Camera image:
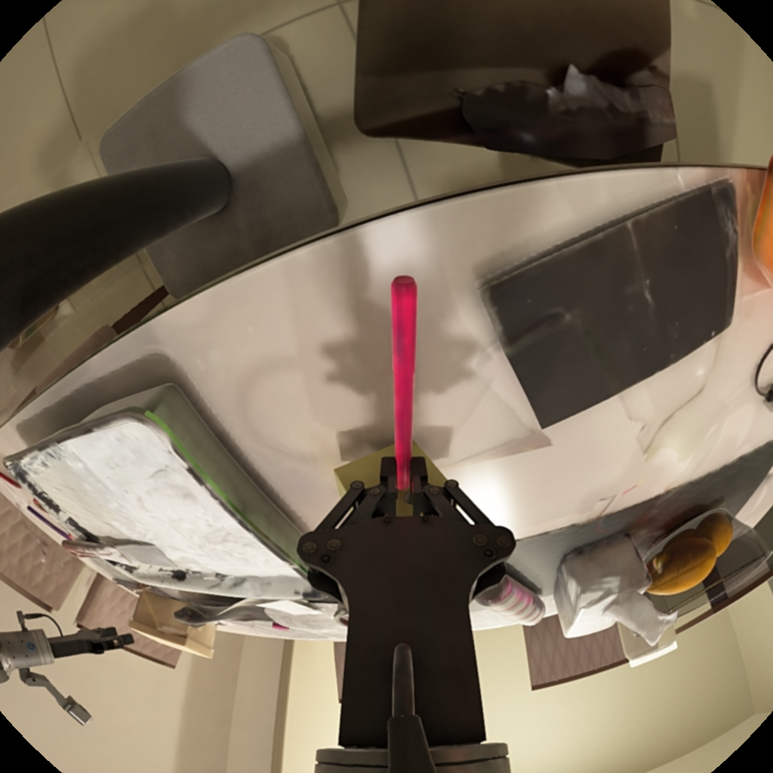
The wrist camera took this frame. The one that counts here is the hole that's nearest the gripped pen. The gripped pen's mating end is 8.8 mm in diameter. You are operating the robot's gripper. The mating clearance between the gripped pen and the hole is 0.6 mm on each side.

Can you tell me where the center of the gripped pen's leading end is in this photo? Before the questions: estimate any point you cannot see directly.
[402, 485]
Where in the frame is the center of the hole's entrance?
[412, 497]
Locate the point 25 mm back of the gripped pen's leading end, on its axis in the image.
[403, 462]
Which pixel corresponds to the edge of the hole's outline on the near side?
[412, 504]
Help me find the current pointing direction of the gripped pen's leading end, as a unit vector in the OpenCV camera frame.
[0.03, 0.74, 0.67]
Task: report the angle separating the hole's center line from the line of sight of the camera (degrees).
34
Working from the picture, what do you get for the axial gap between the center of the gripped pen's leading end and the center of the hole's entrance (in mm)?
8.3
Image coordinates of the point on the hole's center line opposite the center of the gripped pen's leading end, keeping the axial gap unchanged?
[413, 490]
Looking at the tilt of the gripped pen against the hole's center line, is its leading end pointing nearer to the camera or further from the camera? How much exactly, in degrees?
4° further
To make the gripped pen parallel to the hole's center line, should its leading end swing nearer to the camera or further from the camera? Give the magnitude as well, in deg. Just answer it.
4° nearer
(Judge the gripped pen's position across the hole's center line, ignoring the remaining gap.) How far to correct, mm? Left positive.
-6.4 mm
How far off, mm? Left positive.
6.4 mm
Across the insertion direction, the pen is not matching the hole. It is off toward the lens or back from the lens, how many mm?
Back from the lens, 3.2 mm.
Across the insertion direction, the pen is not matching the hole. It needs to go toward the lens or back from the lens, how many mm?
Toward the lens, 3.2 mm.
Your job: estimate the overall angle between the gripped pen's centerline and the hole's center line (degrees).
4
